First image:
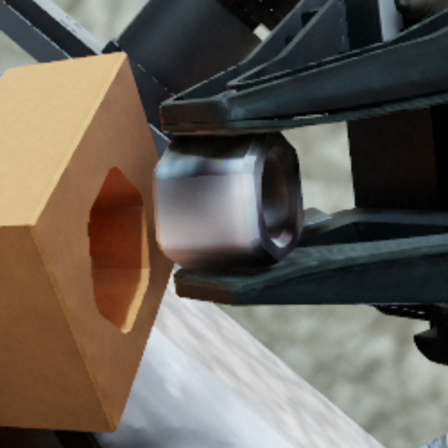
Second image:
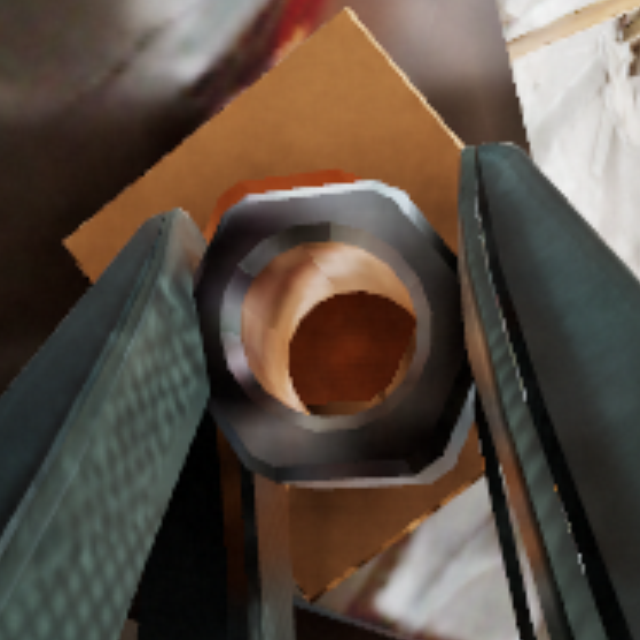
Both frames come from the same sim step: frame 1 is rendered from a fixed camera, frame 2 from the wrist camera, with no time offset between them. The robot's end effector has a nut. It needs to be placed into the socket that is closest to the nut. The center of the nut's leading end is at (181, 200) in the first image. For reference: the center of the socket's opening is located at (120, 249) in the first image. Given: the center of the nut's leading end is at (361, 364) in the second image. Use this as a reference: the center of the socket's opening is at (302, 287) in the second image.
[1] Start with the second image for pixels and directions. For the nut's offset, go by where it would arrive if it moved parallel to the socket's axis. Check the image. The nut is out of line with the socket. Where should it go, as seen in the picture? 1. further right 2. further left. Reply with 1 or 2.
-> 2
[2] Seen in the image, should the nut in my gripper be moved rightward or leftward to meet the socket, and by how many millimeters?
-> Leftward, 6.9 mm
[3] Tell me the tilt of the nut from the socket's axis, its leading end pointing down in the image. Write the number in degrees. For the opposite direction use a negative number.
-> 7
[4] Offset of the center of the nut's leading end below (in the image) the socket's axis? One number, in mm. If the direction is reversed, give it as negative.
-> 8.0
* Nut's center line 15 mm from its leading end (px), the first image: (275, 196)
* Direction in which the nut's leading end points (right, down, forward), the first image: [-0.80, 0.07, 0.59]
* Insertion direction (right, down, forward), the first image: [-0.87, 0.08, 0.48]
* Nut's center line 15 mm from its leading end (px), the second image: (325, 324)
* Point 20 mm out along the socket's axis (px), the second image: (242, 246)
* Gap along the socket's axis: 7.3 mm
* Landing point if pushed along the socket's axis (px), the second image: (372, 368)
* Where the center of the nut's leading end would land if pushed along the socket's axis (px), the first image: (137, 203)
